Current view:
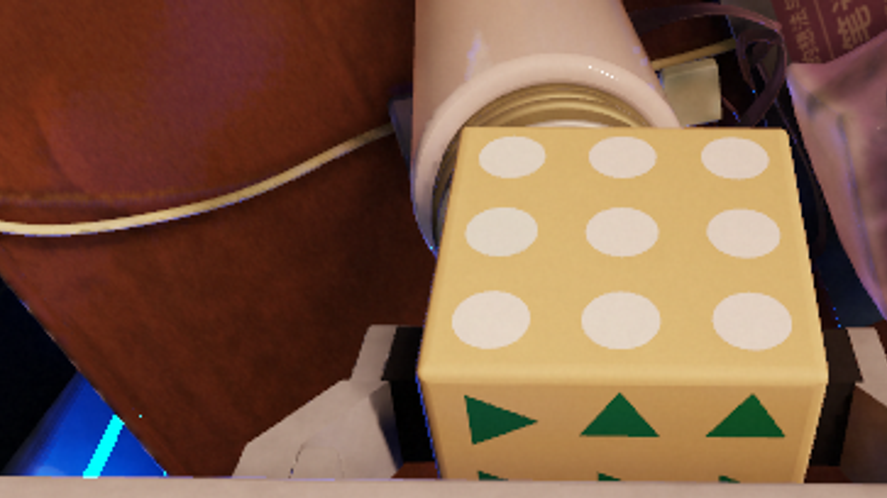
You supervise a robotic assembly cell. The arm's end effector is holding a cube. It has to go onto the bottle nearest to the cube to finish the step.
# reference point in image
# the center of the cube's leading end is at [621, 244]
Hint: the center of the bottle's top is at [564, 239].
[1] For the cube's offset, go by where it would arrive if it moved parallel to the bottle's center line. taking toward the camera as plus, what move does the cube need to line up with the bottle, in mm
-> -6.7 mm
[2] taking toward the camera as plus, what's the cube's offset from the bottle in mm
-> +6.7 mm
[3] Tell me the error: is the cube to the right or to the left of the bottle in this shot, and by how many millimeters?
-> To the right, 11.0 millimeters
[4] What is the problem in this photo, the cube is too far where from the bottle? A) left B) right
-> B
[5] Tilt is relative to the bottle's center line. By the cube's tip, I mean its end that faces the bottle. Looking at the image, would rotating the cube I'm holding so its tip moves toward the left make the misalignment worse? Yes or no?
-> No
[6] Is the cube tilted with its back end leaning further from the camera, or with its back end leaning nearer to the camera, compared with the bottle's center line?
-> Further
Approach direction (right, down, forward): [-0.13, -0.60, 0.79]
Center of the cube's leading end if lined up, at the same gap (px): [574, 286]
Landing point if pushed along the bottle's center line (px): [607, 199]
